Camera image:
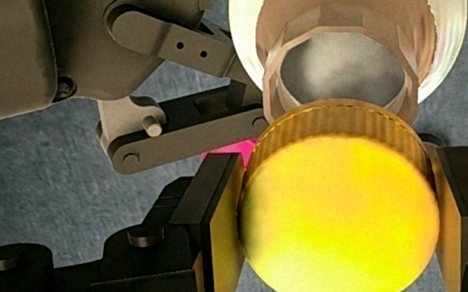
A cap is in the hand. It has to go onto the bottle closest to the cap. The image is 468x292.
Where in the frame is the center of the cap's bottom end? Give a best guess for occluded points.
(339, 184)
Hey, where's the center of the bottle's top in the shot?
(340, 98)
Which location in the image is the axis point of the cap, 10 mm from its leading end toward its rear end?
(338, 209)
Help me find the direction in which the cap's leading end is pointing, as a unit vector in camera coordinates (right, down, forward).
[0.01, -0.35, 0.94]
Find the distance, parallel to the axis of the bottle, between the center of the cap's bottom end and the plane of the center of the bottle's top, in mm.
9.9 mm
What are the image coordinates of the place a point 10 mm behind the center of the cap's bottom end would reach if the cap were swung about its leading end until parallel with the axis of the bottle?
(338, 213)
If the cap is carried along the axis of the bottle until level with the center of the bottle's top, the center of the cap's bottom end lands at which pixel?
(340, 158)
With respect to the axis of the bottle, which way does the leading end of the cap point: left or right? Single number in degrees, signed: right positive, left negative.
0
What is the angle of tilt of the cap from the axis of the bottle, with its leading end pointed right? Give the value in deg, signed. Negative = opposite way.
0
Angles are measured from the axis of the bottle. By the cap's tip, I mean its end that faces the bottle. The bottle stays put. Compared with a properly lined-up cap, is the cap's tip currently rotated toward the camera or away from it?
The tip is rotated 5° away from the camera.
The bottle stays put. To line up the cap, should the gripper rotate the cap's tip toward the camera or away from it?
Rotate the tip 5° toward the camera.
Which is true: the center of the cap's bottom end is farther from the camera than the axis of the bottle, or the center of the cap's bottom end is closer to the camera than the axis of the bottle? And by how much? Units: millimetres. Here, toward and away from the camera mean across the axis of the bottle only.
15.1 mm farther
